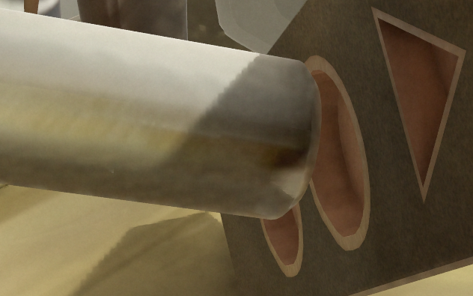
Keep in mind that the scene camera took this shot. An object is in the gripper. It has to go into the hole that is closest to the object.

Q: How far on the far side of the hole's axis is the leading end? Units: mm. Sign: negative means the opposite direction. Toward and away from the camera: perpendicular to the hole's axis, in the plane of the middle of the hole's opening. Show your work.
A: Leading end at (299, 142), hole at (331, 154)
Gap along the axis ≈ 9.9 mm
Pushed straight in, it lands at (332, 135)
Its miss has a component of 5.3 px closer to the camera
Scale that way ≈ 1.12 px/mm
Offset = 5.3 / 1.12 = 4.7 mm
So: -4.7
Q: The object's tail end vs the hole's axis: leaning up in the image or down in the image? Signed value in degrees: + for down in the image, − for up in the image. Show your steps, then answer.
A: Leading end at (299, 142)
50 mm back along its center line: (120, 114)
If it were straight, that would be at (121, 178)
The difference has a component of 63.0 px up in the image
At about 3.79 px/mm, that's 63.0 / 3.79 = 16.6 mm
Its tail end leans asin(16.6 / 50) = 19° that way, so its leading end points down in the image
So: -19
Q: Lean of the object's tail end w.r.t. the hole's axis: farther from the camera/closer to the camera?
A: Closer
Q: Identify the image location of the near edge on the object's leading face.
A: (322, 137)
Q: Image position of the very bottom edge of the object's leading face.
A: (290, 212)
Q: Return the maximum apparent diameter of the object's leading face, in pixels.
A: 141 px
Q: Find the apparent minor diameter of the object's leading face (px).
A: 41 px
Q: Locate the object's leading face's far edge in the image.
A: (278, 146)
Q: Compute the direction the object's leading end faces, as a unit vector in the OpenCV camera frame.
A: [0.95, 0.14, 0.28]
